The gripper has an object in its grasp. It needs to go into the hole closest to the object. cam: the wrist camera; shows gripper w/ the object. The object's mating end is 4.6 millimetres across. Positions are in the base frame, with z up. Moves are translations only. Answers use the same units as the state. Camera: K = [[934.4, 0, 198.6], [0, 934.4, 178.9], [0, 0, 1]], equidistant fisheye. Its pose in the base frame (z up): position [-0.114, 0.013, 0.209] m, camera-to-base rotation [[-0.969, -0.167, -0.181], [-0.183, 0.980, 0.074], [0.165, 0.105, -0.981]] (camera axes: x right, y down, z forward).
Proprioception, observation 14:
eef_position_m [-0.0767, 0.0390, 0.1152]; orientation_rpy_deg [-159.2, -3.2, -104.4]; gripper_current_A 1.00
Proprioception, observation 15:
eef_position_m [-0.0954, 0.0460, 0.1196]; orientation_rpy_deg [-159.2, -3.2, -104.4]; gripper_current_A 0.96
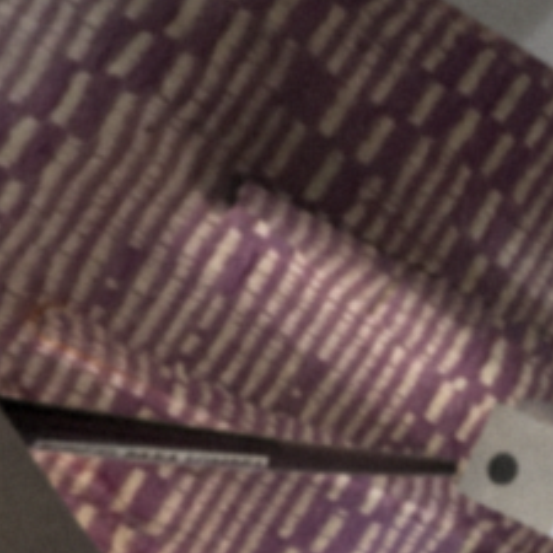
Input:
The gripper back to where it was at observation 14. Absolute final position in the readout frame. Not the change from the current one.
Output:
[-0.0767, 0.0390, 0.1152]
